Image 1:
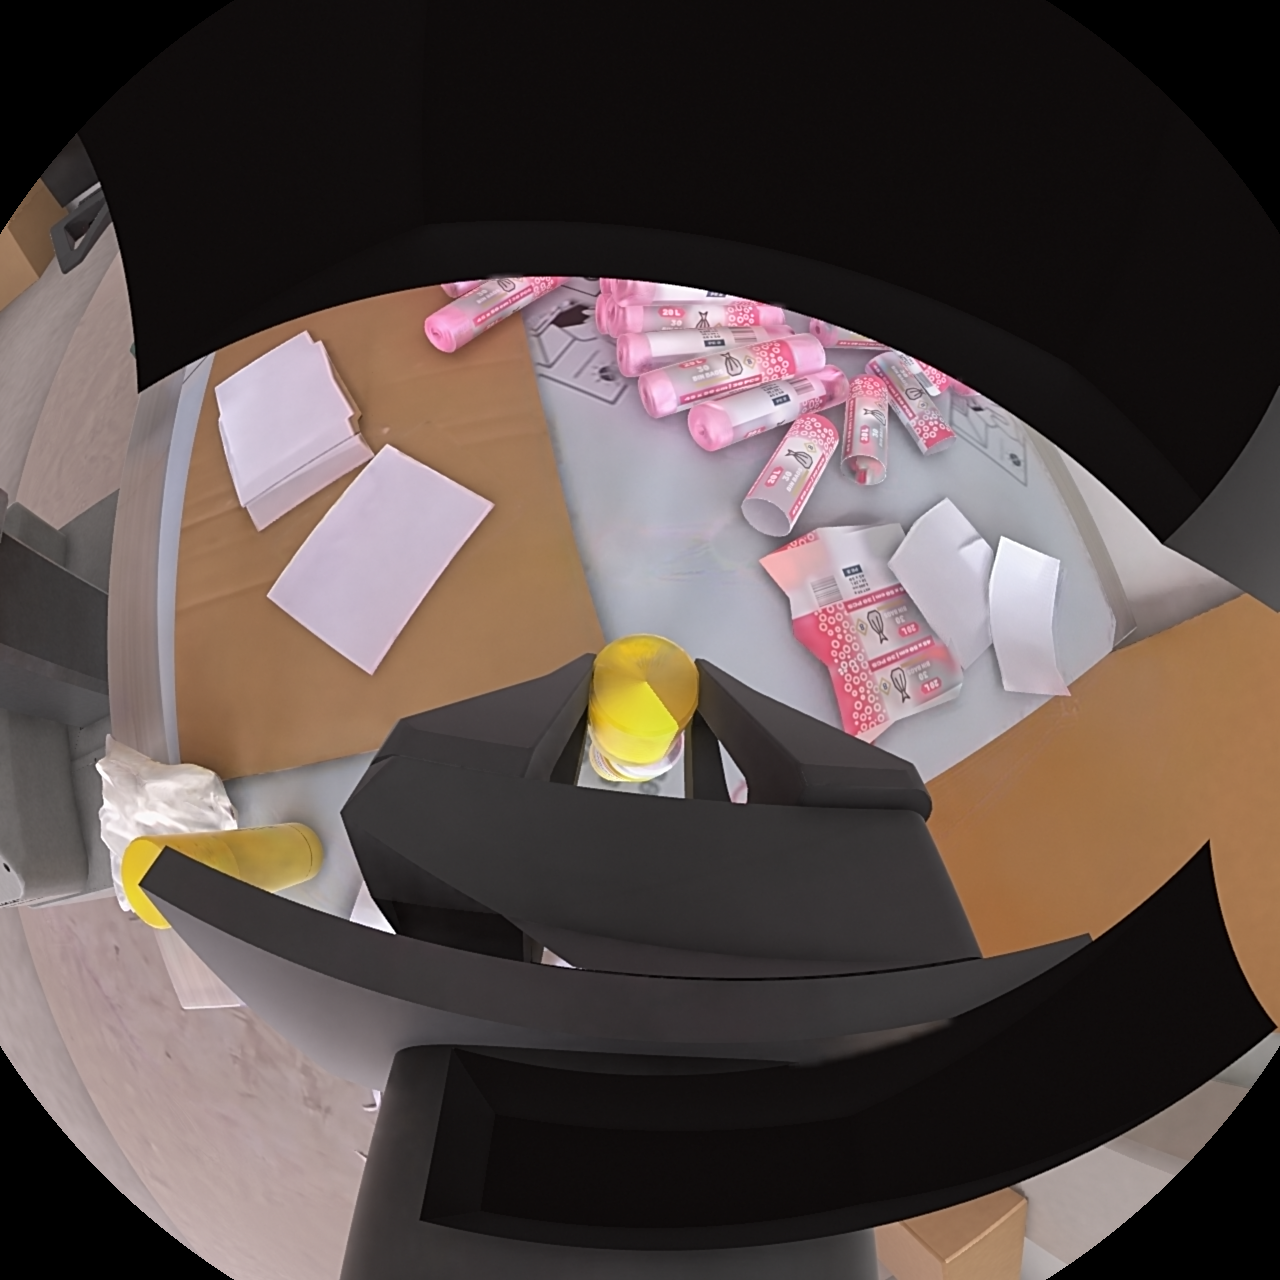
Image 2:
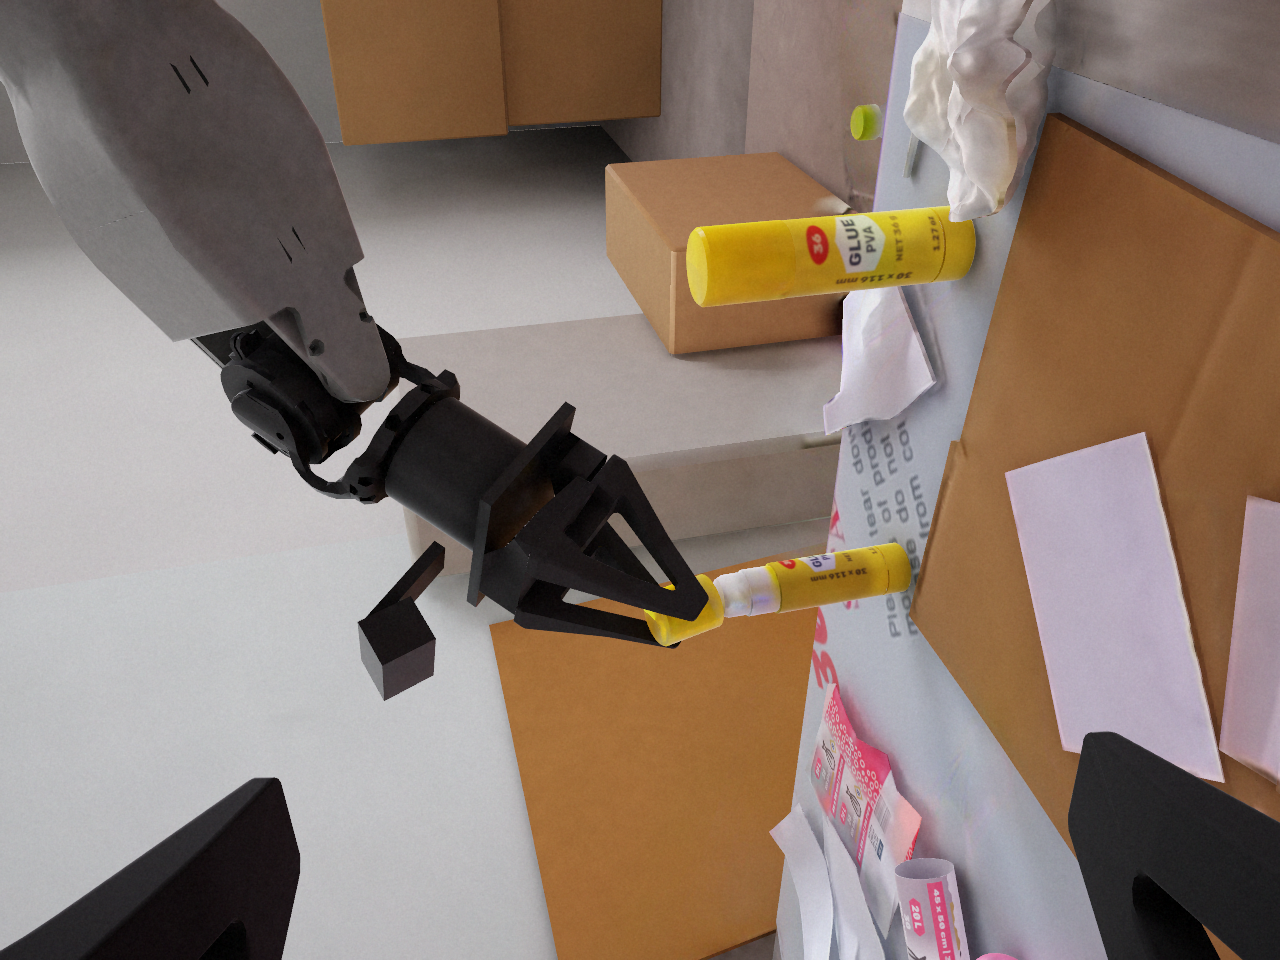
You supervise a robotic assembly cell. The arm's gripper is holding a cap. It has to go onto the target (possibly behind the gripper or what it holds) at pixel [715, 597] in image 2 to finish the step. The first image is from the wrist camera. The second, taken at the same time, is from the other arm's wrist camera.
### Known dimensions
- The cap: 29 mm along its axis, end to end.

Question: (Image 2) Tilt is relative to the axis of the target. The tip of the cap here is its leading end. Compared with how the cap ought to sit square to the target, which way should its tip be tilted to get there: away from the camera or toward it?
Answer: Toward it
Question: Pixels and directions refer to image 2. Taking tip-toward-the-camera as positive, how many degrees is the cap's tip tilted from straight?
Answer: -9 degrees
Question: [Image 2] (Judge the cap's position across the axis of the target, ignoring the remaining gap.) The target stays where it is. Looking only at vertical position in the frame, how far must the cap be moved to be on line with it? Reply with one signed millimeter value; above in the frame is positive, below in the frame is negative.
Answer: +0.6 mm
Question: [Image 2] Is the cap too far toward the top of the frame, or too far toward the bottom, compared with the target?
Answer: Too far toward the bottom
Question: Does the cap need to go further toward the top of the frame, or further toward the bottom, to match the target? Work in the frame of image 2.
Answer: Further toward the top
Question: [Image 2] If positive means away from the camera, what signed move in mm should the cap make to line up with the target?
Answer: +7.3 mm
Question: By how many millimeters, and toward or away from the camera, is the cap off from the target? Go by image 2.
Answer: 7.3 mm toward the camera.
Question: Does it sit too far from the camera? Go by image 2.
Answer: No.
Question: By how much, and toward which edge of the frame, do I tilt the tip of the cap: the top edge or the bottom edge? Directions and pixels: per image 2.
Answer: 9° toward the bottom edge
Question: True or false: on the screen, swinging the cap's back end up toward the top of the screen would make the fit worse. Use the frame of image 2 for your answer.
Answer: False
